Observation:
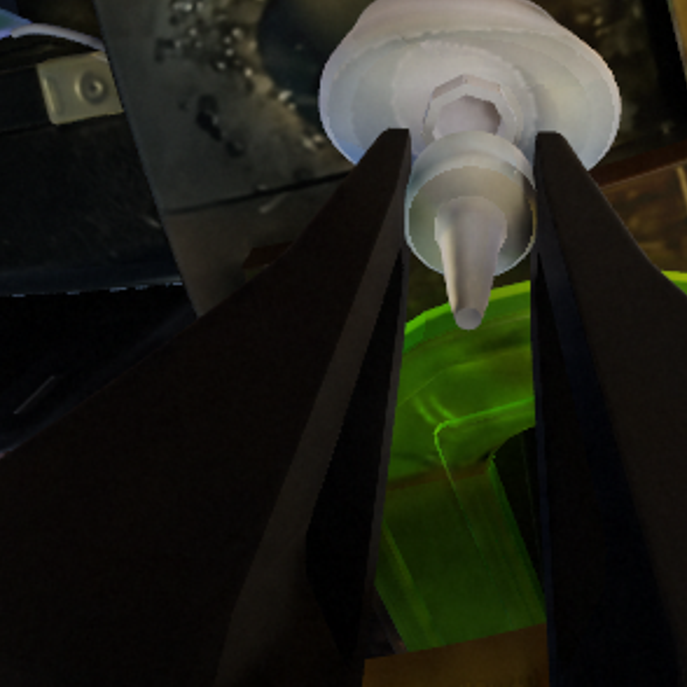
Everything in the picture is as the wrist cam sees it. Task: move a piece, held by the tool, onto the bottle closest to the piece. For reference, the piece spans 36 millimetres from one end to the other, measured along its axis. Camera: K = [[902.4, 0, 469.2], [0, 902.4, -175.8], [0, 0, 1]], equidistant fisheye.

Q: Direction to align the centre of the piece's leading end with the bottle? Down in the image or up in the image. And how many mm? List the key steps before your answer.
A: Leading end at [471, 191], bottle at [469, 130]
Gap along the axis ≈ 2.1 mm
Pushed straight on, it lands at [471, 186]
Its miss has a component of 56.0 px down in the image
Scale that way ≈ 7.36 px/mm
Offset = 56.0 / 7.36 = 7.6 mm
Final answer: Up, 7.6 mm

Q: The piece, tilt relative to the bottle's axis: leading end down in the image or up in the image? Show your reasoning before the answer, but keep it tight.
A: Leading end at [471, 191]
30 mm back along its center line: [468, 293]
If it were straight, that would be at [480, 279]
The difference has a component of 14.2 px down in the image
At about 9.27 px/mm, that's 14.2 / 9.27 = 1.5 mm
Its back end leans asin(1.5 / 30) = 3° that way, so its leading end points up in the image
Final answer: Up

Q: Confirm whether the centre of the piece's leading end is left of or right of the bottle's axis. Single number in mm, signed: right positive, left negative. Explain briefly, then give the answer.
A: Leading end at [471, 191], bottle at [469, 130]
Gap along the axis ≈ 2.1 mm
Pushed straight on, it lands at [471, 186]
Its miss has a component of 1.3 px right
Scale that way ≈ 7.79 px/mm
Offset = 1.3 / 7.79 = 0.2 mm
Final answer: 0.2

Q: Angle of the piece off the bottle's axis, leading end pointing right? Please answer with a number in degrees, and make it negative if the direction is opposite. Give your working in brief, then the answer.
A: Leading end at [471, 191]
30 mm back along its center line: [468, 293]
If it were straight, that would be at [480, 279]
The difference has a component of 11.2 px left
At about 10.53 px/mm, that's 11.2 / 10.53 = 1.1 mm
Its back end leans asin(1.1 / 30) = 2° that way, so its leading end points right
Final answer: 2

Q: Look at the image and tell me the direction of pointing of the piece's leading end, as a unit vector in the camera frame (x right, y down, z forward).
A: [0.01, 0.06, 1.00]

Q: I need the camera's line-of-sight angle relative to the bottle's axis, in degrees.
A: 13 degrees
